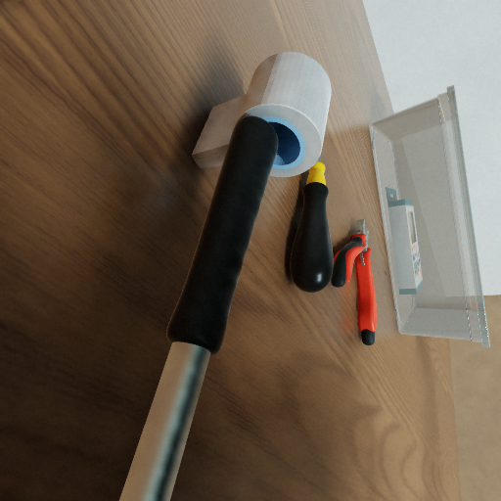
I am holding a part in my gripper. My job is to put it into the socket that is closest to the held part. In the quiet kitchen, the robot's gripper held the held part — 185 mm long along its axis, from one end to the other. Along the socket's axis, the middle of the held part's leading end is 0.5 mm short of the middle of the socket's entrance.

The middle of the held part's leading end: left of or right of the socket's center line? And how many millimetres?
left, 8 mm
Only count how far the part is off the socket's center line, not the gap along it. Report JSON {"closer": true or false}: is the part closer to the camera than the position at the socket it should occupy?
{"closer": true}
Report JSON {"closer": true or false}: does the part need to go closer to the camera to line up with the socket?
{"closer": false}
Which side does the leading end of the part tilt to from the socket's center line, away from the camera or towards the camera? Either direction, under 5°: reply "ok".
ok
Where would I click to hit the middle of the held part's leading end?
[258, 132]
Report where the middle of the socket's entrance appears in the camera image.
[276, 144]
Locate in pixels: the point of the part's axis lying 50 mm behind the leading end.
[224, 240]
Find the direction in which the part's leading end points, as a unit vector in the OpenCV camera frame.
[0.22, -0.84, 0.50]
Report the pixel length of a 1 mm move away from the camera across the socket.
2.0
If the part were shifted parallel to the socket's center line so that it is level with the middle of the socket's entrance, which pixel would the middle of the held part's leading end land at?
[258, 131]
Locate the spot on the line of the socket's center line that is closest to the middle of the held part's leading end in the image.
[275, 145]
